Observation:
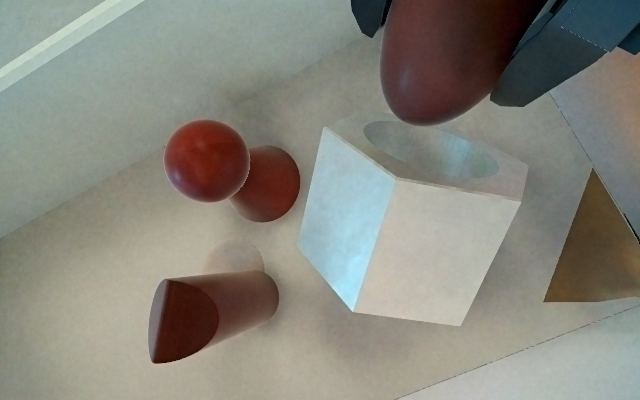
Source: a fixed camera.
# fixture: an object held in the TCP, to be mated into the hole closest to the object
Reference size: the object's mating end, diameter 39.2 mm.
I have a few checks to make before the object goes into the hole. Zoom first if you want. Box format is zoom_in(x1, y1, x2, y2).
zoom_in(210, 0, 570, 360)
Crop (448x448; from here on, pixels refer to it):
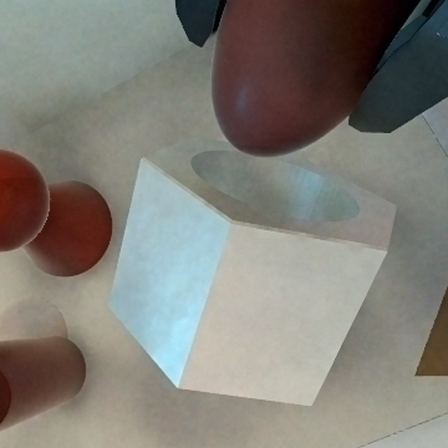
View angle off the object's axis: 84 degrees
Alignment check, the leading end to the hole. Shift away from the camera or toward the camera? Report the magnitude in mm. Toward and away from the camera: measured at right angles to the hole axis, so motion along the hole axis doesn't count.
Away, 6 mm
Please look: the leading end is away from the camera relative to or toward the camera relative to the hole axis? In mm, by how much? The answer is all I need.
Toward, 6 mm
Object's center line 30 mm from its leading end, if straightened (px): (283,24)
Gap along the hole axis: 7 mm
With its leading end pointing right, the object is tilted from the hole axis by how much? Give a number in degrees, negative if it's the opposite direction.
-11
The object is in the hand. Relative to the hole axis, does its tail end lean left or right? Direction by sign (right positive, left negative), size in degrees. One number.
+11
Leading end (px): (242,152)
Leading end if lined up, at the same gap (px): (282,156)
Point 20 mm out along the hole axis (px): (300,106)
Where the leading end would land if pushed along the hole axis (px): (234,178)
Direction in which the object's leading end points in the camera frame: [-0.42, 0.84, 0.35]
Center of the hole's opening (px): (273,181)
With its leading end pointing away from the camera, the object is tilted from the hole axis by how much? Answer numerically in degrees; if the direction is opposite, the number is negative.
-9
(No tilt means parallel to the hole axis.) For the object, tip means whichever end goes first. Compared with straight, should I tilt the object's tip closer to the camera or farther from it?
Farther from the camera.
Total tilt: 14 degrees
